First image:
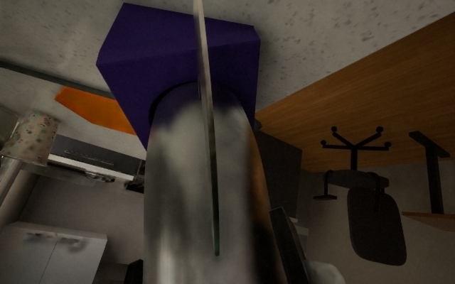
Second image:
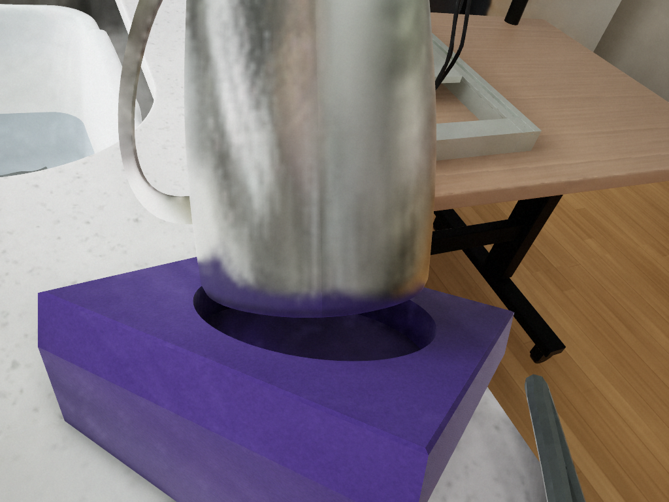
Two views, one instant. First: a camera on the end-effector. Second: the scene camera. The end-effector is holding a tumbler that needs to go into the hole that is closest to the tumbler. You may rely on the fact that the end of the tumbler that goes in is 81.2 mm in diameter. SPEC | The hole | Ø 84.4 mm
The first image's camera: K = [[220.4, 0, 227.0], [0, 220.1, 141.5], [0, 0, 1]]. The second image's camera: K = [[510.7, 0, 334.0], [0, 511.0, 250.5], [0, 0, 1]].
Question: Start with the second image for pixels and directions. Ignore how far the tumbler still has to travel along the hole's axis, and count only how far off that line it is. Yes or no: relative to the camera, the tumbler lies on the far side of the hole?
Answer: Yes
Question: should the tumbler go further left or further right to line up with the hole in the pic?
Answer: further right
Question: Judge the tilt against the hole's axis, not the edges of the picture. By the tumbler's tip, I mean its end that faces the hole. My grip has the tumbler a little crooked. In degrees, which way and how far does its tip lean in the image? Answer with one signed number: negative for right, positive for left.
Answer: -9°
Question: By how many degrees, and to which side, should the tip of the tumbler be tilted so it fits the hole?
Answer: 9° to the left
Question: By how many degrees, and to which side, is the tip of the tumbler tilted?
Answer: 9° to the right
